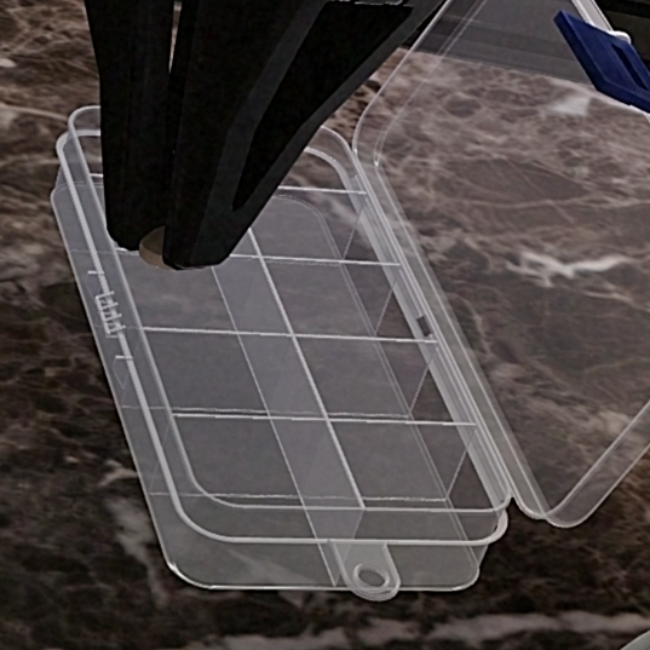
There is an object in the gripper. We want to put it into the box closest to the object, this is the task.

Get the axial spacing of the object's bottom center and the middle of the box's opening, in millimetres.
4.8 mm
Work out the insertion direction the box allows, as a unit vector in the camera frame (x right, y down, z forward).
[-0.26, 0.79, 0.56]
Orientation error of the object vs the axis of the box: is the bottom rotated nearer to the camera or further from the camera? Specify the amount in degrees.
Nearer, 4°
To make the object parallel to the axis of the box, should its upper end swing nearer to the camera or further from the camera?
Nearer
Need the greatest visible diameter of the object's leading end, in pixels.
62 px
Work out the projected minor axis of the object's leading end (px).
31 px
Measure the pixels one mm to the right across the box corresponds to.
5.1
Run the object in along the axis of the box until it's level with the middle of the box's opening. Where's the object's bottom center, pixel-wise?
[162, 280]
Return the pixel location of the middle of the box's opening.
[202, 291]
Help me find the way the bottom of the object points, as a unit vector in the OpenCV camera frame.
[-0.13, 0.85, 0.51]
